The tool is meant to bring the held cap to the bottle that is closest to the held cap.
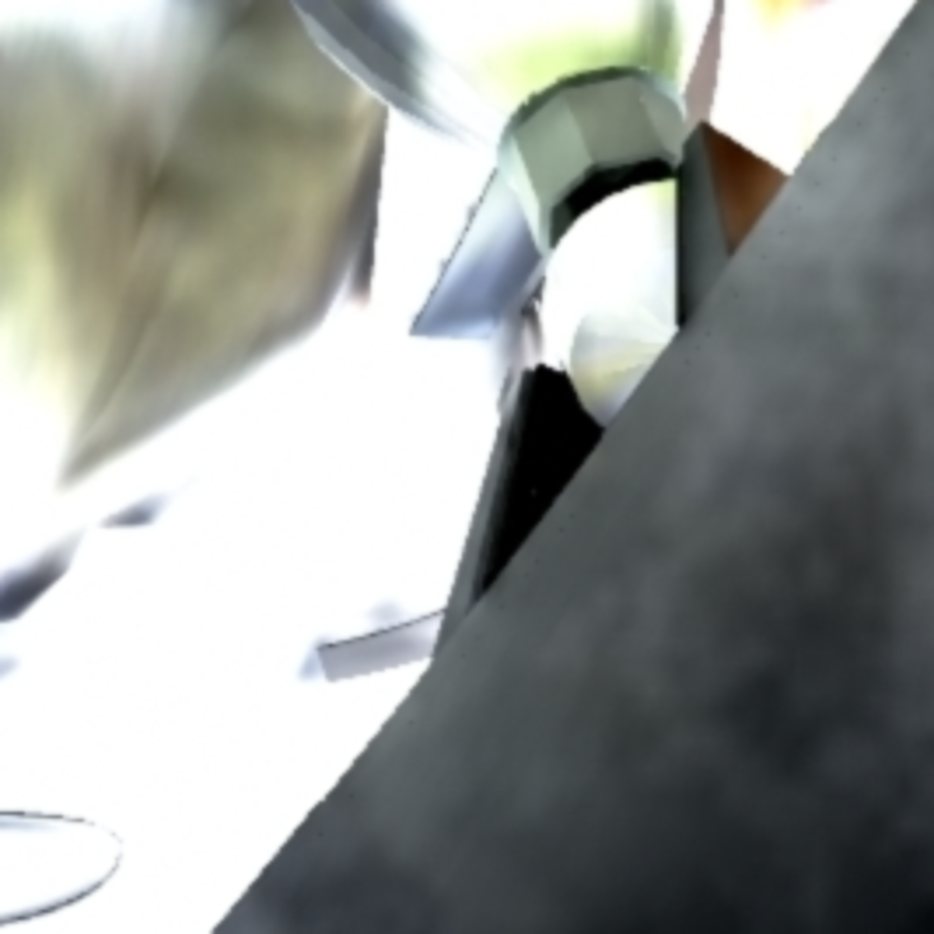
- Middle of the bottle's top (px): (624, 213)
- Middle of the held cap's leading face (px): (656, 276)
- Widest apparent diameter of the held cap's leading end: 230 px
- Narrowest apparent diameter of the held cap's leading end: 189 px
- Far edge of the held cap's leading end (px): (694, 359)
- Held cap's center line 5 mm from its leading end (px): (666, 297)
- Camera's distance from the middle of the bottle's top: 20.3 cm
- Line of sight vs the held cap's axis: 34°
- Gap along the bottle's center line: 11 mm
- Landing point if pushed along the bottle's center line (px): (627, 211)
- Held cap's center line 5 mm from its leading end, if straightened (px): (670, 308)
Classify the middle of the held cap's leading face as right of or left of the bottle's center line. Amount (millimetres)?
0 mm
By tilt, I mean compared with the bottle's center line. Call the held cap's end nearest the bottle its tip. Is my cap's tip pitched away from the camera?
Yes.
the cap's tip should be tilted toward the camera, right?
yes
